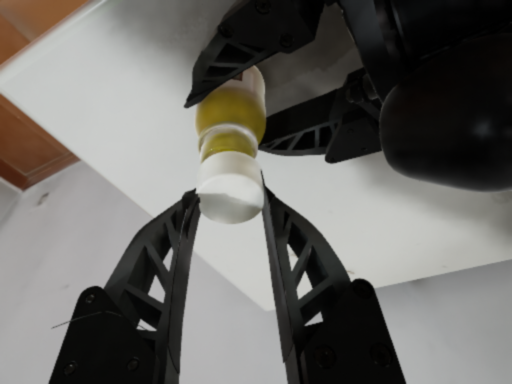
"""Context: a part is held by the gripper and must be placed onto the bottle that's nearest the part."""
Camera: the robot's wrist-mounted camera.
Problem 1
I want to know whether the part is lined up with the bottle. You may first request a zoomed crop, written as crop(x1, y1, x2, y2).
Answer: crop(170, 100, 300, 230)
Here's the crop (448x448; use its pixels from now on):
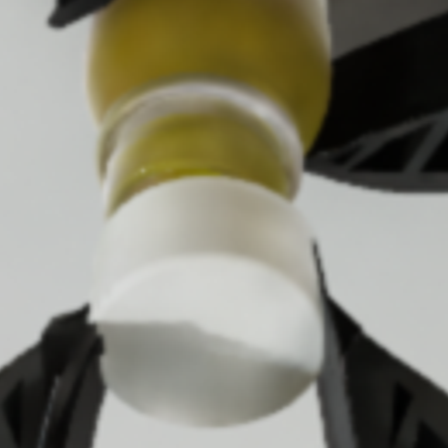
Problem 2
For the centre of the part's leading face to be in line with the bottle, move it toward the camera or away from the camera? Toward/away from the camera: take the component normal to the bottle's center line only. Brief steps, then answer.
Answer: Leading end at (209, 267), bottle at (197, 234)
Gap along the axis ≈ 9.7 mm
Pushed straight on, it lands at (213, 220)
Its miss has a component of 15.3 px toward the camera
Scale that way ≈ 5.08 px/mm
Offset = 15.3 / 5.08 = 3.0 mm
So: Away
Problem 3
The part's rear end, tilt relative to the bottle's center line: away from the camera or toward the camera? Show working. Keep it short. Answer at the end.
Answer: If it were straight, the part would be seen about 45° from end-on
It's seen about 40° from end-on
Its rear end leans 45 - 40 = 5° toward the camera, so its leading end points away from the camera
So: Toward
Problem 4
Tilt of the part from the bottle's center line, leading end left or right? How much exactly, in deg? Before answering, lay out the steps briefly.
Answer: Leading end at (209, 267)
10 mm back along its center line: (209, 316)
If it were straight, that would be at (205, 320)
The difference has a component of 4.0 px right
At about 7.6 px/mm, that's 4.0 / 7.6 = 0.5 mm
Its rear end leans asin(0.5 / 10) = 3° that way, so its leading end points left
So: Left, 3°
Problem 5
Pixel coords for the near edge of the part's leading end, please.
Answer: (217, 174)
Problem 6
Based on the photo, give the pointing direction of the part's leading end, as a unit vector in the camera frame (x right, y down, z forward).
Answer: [-0.06, -0.68, 0.73]
